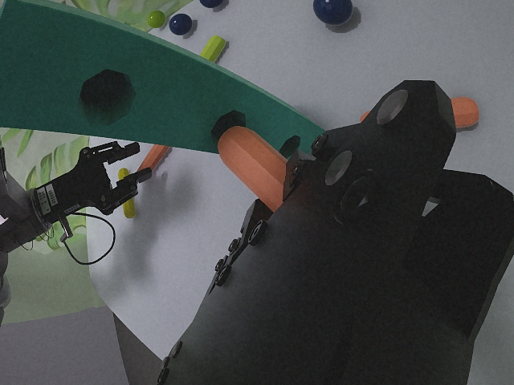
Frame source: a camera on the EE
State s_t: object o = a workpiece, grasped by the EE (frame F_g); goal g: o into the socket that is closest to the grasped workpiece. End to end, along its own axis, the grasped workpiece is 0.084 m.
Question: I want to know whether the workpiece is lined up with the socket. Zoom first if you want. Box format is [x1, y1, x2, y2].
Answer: [160, 70, 320, 230]
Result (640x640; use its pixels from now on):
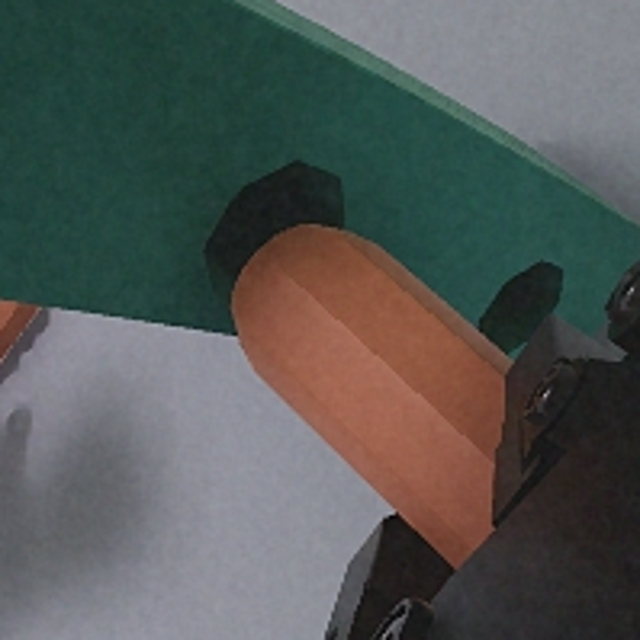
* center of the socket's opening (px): (277, 236)
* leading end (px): (276, 271)
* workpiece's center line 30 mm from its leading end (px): (462, 442)
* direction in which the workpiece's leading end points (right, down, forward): [-0.69, -0.67, 0.26]
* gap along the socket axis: 6.9 mm
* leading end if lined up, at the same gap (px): (309, 266)
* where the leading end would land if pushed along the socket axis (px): (244, 241)
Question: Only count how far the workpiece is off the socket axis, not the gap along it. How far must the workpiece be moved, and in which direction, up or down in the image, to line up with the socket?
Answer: 3.2 mm up
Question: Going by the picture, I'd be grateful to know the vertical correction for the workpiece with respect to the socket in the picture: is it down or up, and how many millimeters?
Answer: Up, 3.2 mm
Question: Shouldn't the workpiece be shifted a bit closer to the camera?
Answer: No
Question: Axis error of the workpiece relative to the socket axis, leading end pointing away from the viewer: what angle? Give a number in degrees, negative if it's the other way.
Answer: -11
